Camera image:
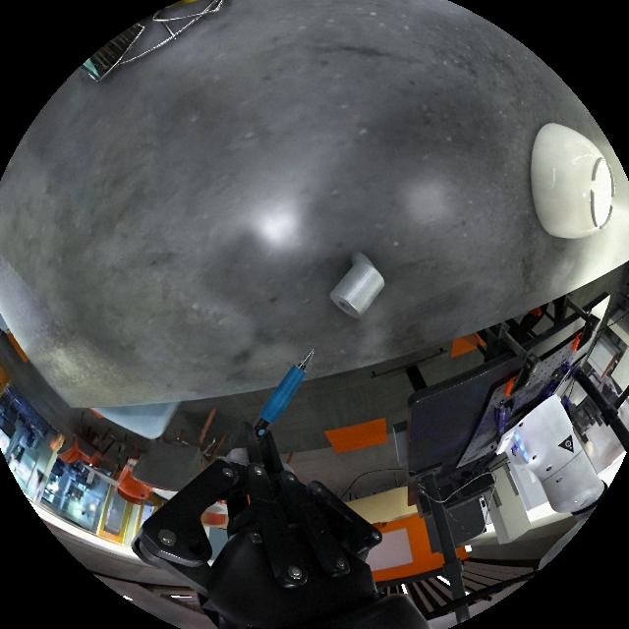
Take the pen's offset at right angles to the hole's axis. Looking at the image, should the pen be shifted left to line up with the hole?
Yes
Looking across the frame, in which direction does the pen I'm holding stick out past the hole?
To the right.
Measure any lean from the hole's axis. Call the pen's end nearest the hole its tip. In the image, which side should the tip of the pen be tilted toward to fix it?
Right
